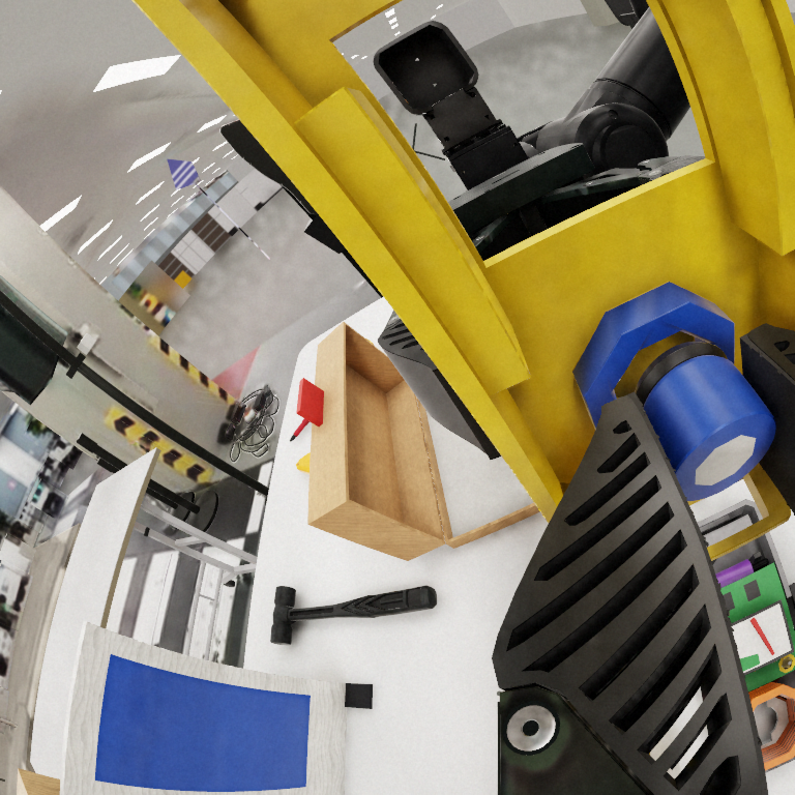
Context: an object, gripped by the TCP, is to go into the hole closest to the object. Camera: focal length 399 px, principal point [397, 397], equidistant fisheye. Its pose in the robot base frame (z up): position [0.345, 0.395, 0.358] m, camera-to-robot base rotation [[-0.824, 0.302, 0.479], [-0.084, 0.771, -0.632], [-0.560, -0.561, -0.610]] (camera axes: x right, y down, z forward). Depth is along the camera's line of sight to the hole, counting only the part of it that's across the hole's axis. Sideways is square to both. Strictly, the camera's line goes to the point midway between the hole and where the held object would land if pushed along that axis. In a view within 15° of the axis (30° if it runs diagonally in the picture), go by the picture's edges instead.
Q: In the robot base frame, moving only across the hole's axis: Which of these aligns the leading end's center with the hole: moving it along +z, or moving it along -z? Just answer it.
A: -z
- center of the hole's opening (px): [667, 385]
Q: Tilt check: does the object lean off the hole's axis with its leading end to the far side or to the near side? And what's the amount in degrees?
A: 0.2 degrees to the near side
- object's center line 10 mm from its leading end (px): [701, 420]
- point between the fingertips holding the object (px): [700, 424]
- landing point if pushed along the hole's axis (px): [666, 368]
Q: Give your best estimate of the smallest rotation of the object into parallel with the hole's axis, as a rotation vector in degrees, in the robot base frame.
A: [0, 0, 0]
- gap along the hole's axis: 4 mm
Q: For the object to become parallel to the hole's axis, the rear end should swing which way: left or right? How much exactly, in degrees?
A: 0.0 degrees
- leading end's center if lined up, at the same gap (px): [676, 399]
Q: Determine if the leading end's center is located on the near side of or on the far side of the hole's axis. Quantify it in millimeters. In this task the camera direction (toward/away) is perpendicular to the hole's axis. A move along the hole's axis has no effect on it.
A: 4 mm to the near side
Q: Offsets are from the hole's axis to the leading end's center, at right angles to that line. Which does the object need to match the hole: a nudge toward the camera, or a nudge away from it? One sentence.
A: It needs a nudge away from the camera.
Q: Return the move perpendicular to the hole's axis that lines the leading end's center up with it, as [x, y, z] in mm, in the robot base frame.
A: [0.4, 0.5, -4.8]
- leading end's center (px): [676, 382]
